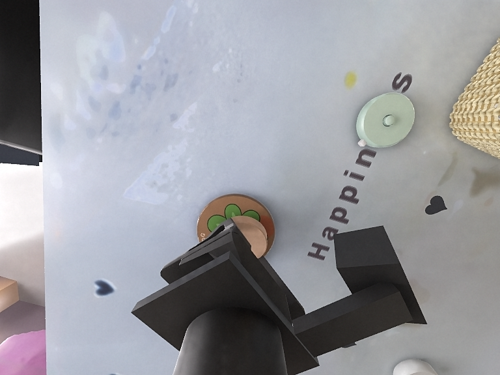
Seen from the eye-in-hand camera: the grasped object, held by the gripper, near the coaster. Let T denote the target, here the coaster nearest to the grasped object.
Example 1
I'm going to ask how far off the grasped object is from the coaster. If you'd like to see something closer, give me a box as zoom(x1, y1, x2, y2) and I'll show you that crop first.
zoom(160, 140, 330, 310)
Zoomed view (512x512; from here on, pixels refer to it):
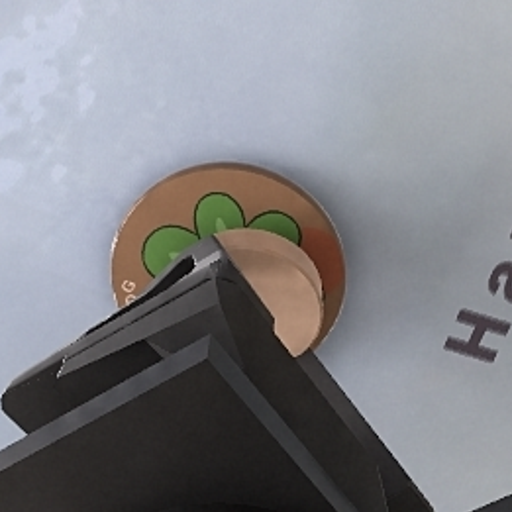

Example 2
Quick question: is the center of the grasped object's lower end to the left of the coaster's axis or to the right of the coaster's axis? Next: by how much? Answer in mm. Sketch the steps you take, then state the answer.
Leading end at [249, 289], coaster at [226, 280]
Gap along the axis ≈ 5.8 mm
Pushed straight on, it lands at [251, 281]
Its miss has a component of 23.8 px to the right
Scale that way ≈ 2.45 px/mm
Offset = 23.8 / 2.45 = 9.7 mm
Final answer: Right, 9.7 mm

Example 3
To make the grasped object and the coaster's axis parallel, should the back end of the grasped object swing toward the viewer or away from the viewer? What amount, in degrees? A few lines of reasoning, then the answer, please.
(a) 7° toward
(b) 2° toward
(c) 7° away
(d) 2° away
Leading end at [249, 289]
10 mm back along its center line: [246, 305]
If it were straight, that would be at [247, 303]
The difference has a component of 2.8 px away from the viewer
At about 2.36 px/mm, that's 2.8 / 2.36 = 1.2 mm
Its back end leans asin(1.2 / 10) = 7° that way, so its leading end points toward the viewer
Final answer: a

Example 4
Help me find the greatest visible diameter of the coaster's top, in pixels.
238 px

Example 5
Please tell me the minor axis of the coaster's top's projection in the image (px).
213 px

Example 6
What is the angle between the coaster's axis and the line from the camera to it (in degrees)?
30°
